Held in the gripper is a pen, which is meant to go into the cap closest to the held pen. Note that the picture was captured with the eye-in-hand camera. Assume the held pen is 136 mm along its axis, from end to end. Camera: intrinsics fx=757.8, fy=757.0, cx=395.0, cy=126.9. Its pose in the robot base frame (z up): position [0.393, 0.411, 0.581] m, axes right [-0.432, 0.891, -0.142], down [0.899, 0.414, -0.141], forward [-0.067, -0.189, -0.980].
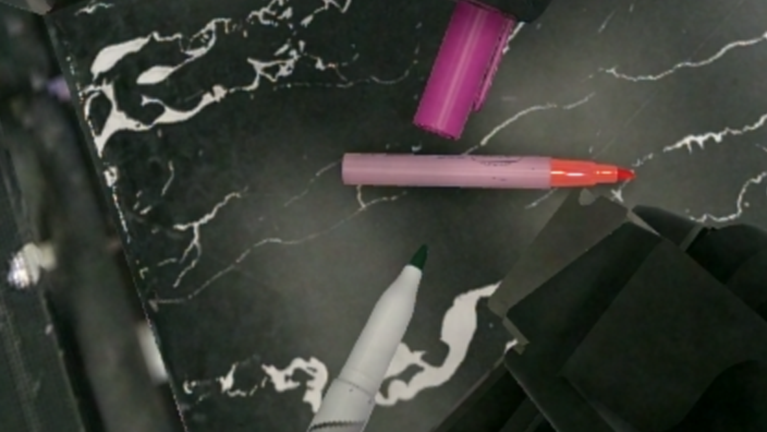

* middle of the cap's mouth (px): [435, 131]

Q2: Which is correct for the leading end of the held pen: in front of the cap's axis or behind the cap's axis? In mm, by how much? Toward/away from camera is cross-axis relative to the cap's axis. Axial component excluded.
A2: Can't tell exactly from this view: somewhere between 1.0 mm behind and 21.0 mm behind. I'd look again from closer, or from another side.

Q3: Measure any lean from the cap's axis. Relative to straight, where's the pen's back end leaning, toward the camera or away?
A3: It's leaning toward the camera.
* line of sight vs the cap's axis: 85.2 degrees
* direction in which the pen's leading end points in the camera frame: [0.43, -0.75, 0.50]

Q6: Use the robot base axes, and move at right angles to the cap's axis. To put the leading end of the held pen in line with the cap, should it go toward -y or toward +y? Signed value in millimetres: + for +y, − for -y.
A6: -6.2

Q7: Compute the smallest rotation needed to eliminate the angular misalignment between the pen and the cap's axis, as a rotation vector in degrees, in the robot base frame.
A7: [-2, 27, 3]

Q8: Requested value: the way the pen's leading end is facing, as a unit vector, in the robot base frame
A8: [-0.89, -0.03, -0.45]
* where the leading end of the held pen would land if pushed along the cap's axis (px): [464, 144]
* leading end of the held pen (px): [426, 244]
